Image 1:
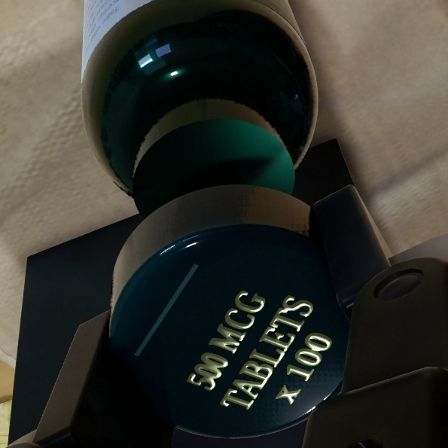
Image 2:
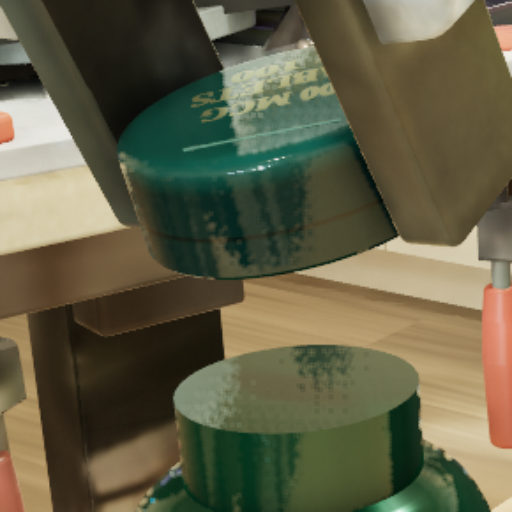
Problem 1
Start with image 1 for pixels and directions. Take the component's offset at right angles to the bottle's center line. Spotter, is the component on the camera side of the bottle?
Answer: No
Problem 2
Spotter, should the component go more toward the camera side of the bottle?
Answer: Yes
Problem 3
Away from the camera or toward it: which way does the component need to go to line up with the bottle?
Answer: toward
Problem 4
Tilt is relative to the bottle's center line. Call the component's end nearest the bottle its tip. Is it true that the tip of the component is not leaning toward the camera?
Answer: Yes
